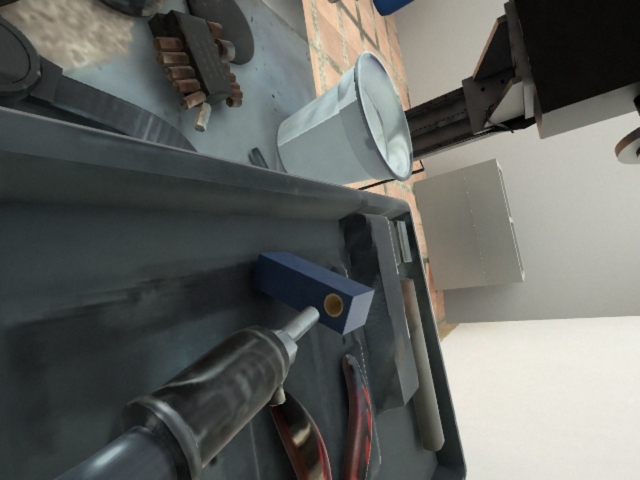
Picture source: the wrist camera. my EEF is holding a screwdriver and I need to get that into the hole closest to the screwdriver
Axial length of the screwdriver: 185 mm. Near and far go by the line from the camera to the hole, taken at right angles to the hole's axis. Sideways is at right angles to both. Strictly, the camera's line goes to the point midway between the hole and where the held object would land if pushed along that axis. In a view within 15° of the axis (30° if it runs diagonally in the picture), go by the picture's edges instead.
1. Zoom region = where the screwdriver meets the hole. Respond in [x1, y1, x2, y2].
[260, 250, 360, 350]
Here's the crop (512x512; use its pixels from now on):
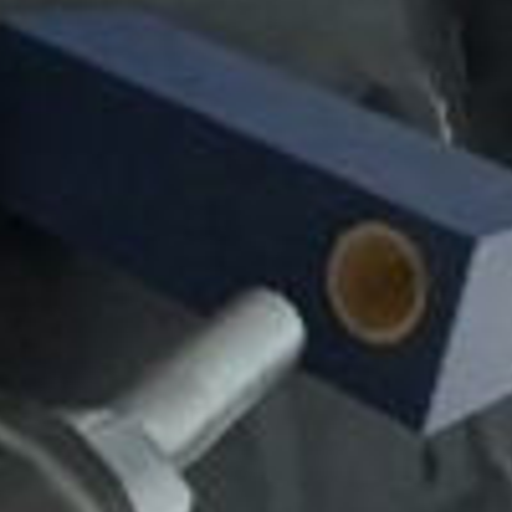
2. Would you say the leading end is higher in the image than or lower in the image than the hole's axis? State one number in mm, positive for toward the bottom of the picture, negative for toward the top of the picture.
+0.5
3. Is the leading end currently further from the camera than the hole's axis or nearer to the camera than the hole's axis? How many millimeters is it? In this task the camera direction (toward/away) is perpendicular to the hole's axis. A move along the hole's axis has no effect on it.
further, 2.3 mm
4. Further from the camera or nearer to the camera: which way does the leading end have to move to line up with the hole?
nearer
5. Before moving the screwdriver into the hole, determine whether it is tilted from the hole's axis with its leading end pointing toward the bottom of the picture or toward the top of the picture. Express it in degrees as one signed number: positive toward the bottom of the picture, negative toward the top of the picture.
-13.3
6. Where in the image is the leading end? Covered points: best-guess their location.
[269, 324]
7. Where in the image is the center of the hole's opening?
[376, 282]
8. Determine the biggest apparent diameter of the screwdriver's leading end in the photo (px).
87 px
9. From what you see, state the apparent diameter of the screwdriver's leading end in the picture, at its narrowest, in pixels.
66 px
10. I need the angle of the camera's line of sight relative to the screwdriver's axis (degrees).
38.9°
